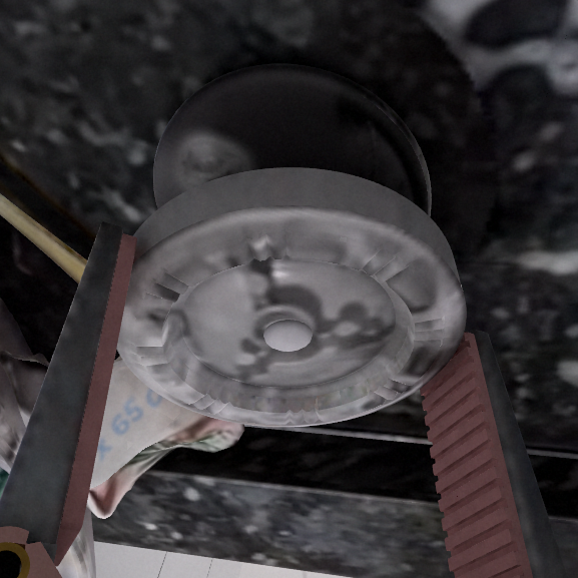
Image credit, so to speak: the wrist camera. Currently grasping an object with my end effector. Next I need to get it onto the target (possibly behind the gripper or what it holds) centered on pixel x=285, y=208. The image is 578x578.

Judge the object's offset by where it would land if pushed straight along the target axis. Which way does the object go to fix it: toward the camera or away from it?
Toward the camera, 10.8 mm.

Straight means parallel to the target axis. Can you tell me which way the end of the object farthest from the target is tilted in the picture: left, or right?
Right

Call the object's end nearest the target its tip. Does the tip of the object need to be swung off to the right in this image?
Yes.

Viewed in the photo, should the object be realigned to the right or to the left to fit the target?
Left

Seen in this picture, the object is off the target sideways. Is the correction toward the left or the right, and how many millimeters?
Toward the left, 6.5 mm

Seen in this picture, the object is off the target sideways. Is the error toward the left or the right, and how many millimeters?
Toward the right, 6.5 mm

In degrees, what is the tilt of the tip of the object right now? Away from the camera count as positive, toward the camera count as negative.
-7°

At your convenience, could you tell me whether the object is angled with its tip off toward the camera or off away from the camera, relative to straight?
Toward

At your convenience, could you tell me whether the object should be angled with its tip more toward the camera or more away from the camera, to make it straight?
Away
